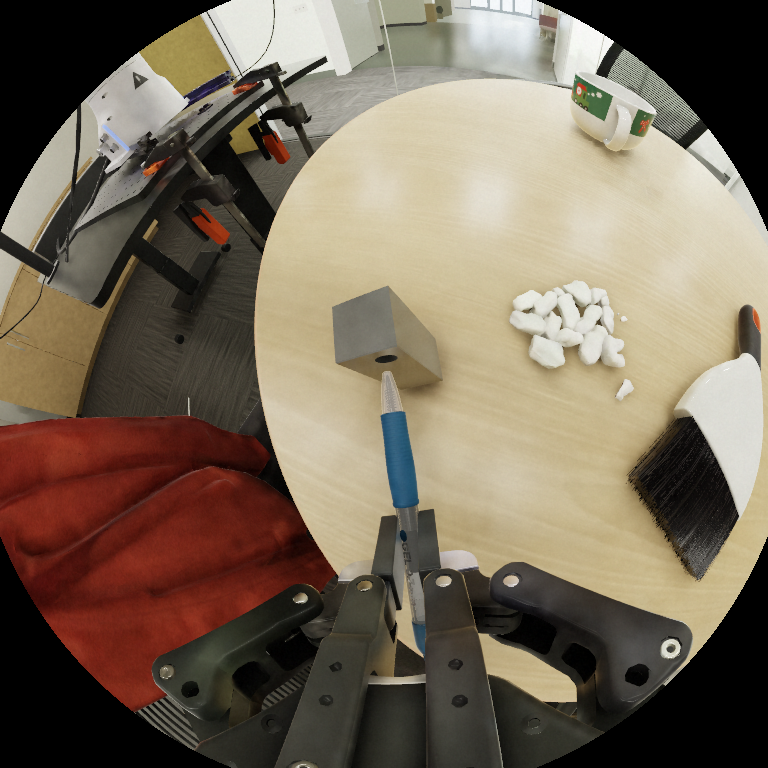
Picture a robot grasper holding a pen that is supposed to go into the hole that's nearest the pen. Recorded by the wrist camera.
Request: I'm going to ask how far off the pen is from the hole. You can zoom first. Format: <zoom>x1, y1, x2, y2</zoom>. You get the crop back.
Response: <zoom>330, 310, 450, 430</zoom>
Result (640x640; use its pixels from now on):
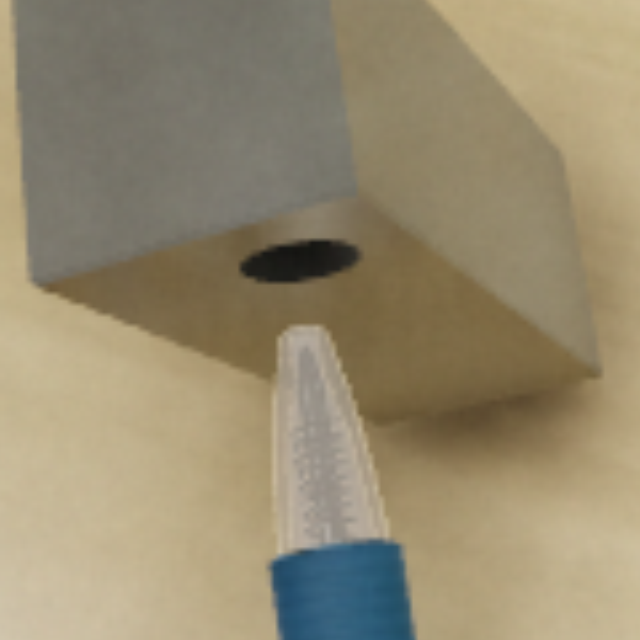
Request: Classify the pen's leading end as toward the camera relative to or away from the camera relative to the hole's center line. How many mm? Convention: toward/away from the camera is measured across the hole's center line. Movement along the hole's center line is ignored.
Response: 8.3 mm away
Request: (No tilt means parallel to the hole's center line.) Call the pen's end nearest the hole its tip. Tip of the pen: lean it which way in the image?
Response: Right
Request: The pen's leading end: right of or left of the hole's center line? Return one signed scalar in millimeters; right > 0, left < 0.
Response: -0.6
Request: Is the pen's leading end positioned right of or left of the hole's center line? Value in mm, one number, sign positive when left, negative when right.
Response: 0.6
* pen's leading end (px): [302, 330]
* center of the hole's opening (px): [300, 262]
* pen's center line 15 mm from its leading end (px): [330, 510]
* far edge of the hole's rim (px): [302, 281]
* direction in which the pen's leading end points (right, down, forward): [-0.15, -0.96, 0.23]
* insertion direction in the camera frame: [-0.12, -0.96, 0.24]
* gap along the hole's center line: 3.0 mm
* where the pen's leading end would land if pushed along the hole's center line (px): [297, 295]
